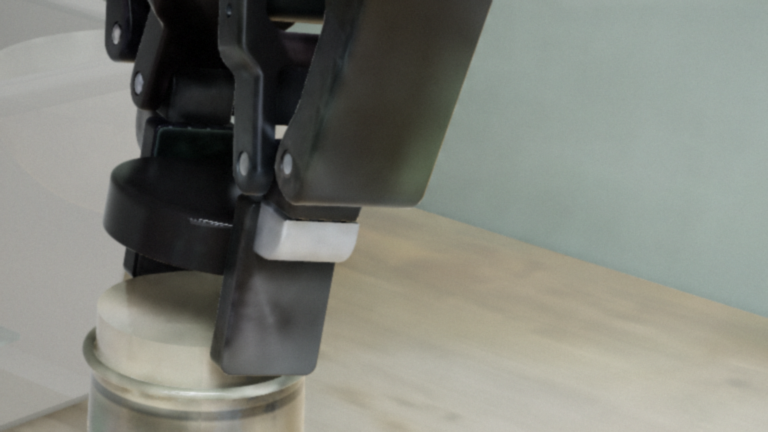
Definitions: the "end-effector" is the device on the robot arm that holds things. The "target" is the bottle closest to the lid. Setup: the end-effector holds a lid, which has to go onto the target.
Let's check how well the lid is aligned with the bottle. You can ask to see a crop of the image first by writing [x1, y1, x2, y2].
[0, 62, 370, 432]
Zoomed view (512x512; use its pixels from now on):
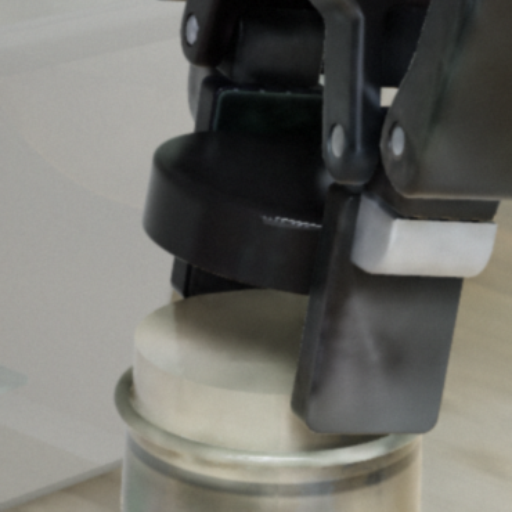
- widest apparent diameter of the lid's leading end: 321 px
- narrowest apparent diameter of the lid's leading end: 92 px
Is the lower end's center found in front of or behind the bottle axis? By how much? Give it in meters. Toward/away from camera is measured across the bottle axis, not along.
0.0005 m behind
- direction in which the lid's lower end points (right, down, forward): [-0.19, 0.95, 0.26]
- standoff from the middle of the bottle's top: 0.0155 m
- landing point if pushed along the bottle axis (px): x=296, y=339
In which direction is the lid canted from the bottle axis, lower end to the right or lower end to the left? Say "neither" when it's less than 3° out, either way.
left
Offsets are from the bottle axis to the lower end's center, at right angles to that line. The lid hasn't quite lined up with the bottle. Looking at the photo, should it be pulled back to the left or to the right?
It should be pulled back to the left.
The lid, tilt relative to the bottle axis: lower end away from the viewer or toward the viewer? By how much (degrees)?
3.0° toward
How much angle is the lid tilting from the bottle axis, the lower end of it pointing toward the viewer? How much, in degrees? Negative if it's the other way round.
3.0
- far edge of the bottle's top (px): x=280, y=288
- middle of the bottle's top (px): x=278, y=339
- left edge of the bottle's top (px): x=133, y=333
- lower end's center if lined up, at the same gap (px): x=281, y=246
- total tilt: 7.7°
